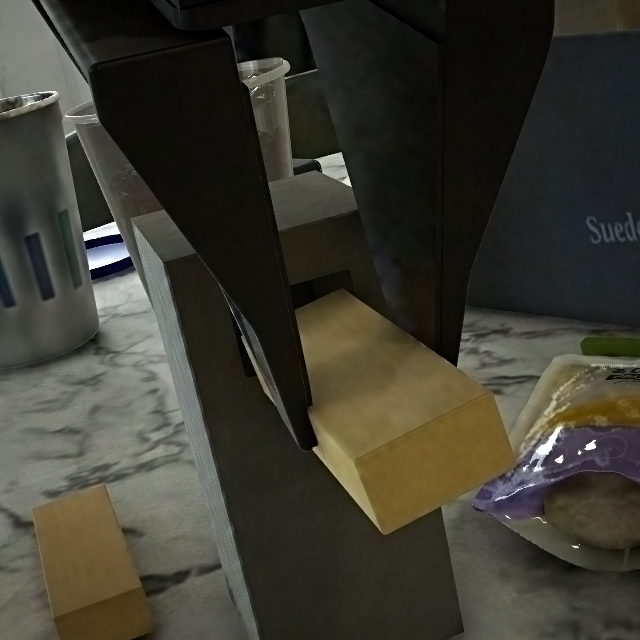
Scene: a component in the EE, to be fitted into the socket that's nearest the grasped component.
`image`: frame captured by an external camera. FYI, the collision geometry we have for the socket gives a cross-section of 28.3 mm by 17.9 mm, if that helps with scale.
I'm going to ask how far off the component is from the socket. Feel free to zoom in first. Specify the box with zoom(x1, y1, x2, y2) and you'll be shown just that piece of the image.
zoom(190, 170, 550, 530)
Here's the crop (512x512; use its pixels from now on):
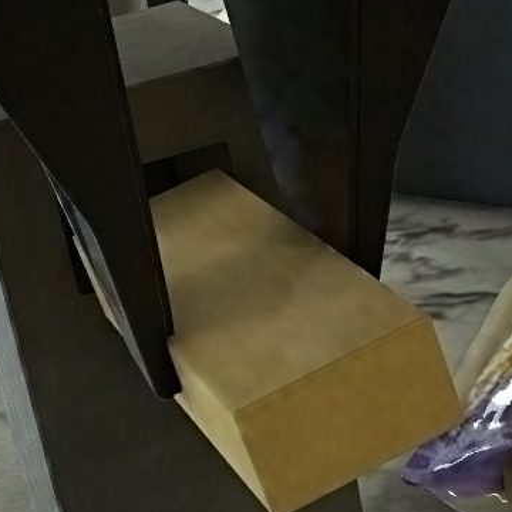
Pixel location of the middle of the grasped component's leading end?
(161, 241)
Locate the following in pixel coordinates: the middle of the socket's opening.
(153, 218)
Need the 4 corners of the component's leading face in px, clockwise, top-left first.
(70, 235), (216, 165), (248, 247), (105, 317)
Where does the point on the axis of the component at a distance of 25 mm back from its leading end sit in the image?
(212, 288)
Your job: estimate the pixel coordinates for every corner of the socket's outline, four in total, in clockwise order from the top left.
(53, 189), (227, 140), (248, 245), (79, 296)
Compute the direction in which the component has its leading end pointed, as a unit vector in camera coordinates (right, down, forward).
[-0.30, -0.25, 0.92]
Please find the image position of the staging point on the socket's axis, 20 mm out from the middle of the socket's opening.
(190, 254)
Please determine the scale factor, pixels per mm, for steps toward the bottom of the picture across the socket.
6.2
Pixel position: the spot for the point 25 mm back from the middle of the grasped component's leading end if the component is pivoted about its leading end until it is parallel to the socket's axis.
(209, 290)
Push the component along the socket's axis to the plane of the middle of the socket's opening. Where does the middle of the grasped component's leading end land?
(156, 236)
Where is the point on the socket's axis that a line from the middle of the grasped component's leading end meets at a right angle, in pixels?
(158, 222)
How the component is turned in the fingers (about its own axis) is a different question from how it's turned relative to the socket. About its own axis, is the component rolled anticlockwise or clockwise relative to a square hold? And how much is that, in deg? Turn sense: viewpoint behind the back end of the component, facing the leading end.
10° anticlockwise
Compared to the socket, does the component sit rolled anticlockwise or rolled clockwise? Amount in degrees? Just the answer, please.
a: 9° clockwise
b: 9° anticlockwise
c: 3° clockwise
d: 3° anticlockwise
b
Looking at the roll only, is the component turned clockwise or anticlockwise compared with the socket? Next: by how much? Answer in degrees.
9° anticlockwise
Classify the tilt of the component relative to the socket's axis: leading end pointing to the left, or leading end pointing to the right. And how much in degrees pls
1° left
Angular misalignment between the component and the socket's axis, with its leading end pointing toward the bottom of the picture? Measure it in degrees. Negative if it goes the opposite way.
0
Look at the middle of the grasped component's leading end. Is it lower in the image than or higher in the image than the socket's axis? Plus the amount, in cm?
0.3 cm lower
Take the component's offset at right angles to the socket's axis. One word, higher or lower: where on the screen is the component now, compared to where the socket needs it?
lower
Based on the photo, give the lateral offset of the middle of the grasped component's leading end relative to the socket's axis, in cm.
0.3
